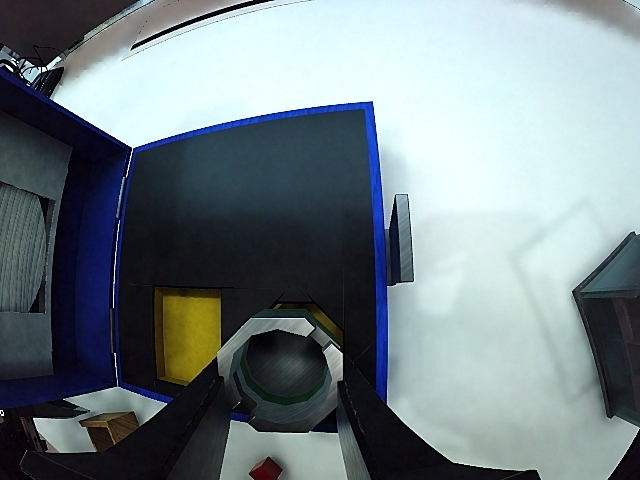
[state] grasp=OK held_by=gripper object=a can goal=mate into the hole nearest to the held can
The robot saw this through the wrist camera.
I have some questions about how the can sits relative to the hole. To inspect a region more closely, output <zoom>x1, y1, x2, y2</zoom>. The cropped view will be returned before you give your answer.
<zoom>200, 230, 370, 400</zoom>
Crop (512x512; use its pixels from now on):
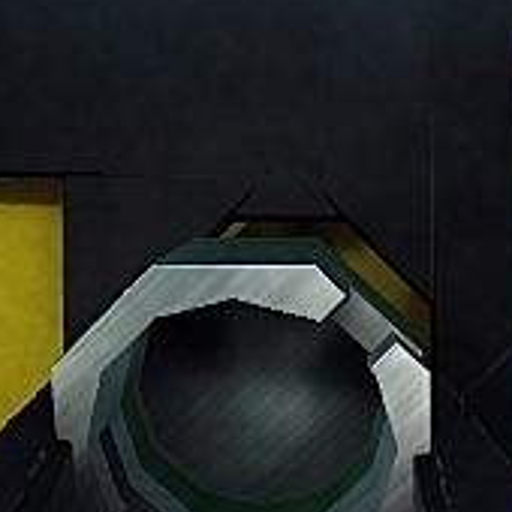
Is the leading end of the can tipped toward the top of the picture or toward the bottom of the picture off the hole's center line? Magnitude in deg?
3° up
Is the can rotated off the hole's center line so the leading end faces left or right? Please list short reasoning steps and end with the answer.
Leading end at [261, 380]
30 mm back along its center line: [239, 450]
If it were straight, that would be at [178, 434]
The difference has a component of 58.3 px right
At about 8.67 px/mm, that's 58.3 / 8.67 = 6.7 mm
Its tail end leans asin(6.7 / 30) = 13° that way, so its leading end points left
=> left
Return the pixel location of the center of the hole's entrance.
[285, 362]
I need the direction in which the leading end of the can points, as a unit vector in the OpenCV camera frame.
[-0.03, 0.14, 0.99]
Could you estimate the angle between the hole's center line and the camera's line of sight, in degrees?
20
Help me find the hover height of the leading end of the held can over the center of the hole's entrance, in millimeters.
11.8
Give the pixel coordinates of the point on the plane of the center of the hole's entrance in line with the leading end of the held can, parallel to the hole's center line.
[284, 364]
